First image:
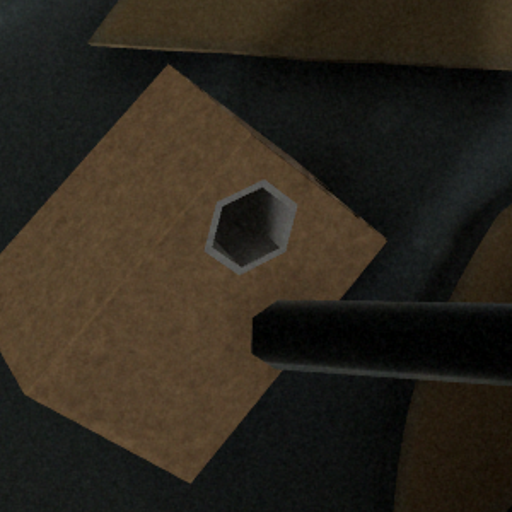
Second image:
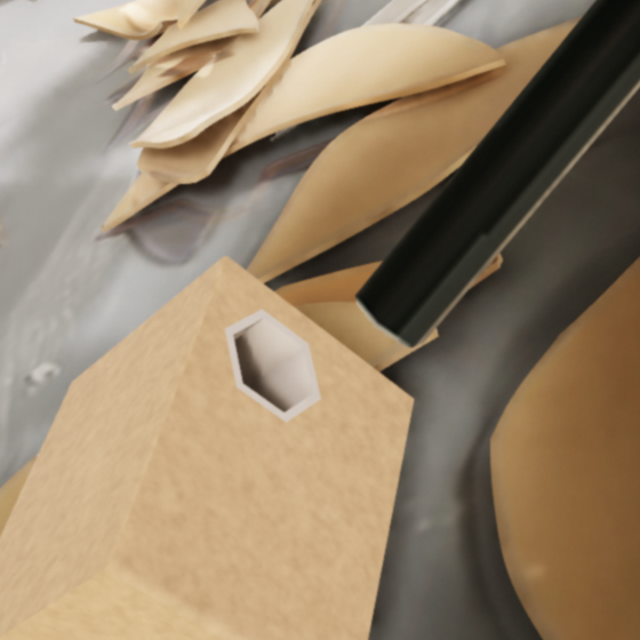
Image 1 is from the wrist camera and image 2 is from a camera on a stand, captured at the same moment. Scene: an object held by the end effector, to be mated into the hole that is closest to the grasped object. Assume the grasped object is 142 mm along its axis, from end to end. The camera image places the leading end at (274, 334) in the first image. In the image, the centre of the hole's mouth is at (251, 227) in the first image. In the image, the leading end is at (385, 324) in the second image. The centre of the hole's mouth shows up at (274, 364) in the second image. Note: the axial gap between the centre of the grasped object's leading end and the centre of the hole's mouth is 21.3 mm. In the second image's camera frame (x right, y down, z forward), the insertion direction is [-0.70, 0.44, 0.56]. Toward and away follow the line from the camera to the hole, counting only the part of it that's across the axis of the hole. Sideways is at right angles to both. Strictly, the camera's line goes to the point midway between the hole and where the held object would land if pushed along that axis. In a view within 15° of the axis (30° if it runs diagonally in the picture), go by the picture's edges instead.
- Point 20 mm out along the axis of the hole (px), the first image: (309, 283)

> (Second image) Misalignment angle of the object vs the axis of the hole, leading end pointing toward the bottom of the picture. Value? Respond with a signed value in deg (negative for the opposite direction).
15

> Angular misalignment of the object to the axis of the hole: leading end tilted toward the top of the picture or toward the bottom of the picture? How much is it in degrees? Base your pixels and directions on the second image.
15 deg down

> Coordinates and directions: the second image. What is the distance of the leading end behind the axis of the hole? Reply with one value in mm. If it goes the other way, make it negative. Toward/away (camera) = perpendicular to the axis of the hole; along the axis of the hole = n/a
-7.0

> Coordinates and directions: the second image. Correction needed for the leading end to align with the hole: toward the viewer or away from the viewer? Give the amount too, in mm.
7.0 mm away
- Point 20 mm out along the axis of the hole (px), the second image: (389, 281)
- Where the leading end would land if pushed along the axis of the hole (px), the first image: (215, 270)

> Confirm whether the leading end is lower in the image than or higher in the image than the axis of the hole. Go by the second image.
Lower
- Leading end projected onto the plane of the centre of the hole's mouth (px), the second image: (258, 412)
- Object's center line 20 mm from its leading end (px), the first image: (369, 338)

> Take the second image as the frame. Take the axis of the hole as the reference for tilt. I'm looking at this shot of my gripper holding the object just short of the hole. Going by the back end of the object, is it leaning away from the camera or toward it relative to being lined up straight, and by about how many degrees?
Away from the camera, 20°

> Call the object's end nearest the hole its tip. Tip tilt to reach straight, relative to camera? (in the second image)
20° away from the camera.
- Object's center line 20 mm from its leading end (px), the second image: (511, 172)

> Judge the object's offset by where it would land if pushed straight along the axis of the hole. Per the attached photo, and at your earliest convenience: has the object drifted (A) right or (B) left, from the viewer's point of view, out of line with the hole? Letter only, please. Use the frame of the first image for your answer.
B

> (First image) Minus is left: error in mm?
-7.7 mm
